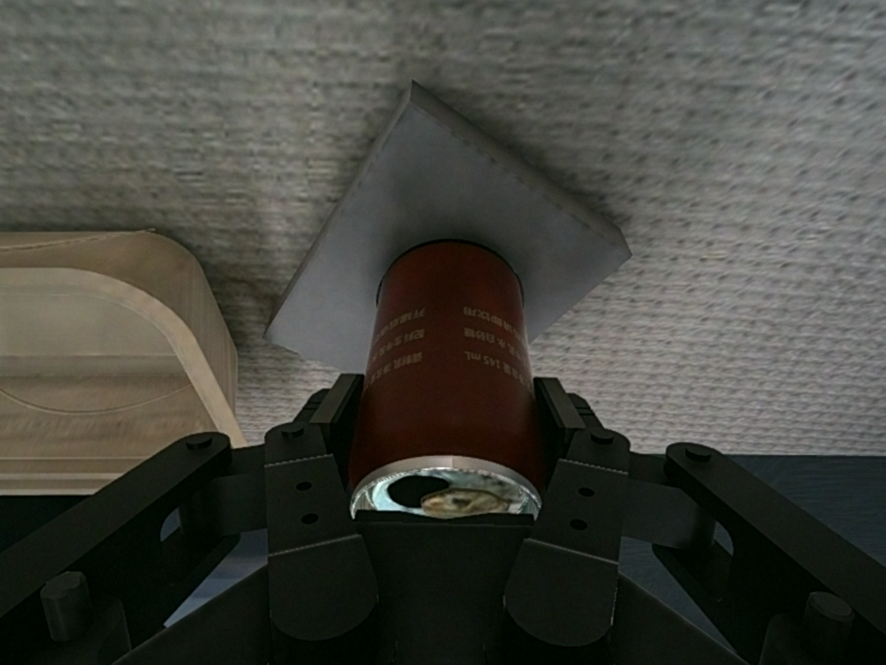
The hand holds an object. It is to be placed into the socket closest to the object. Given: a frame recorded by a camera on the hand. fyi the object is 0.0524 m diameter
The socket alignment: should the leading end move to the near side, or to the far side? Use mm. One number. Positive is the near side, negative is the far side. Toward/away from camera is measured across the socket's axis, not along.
-5.6
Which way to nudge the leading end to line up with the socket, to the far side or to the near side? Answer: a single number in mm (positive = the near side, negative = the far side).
-5.6
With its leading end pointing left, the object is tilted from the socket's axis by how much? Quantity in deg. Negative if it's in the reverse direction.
-1.5
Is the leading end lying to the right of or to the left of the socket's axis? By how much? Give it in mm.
0.1 mm right
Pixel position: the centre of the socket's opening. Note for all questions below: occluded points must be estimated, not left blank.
(450,305)
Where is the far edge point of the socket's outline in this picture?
(451,355)
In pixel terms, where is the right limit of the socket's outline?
(524,303)
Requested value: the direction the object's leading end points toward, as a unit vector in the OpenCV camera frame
[0.02, -0.69, 0.72]
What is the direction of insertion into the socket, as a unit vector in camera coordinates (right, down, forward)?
[0.00, -0.70, 0.71]
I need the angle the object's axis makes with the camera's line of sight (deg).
39.5
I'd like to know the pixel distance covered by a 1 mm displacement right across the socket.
2.6
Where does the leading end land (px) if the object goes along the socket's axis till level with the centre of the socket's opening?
(450,294)
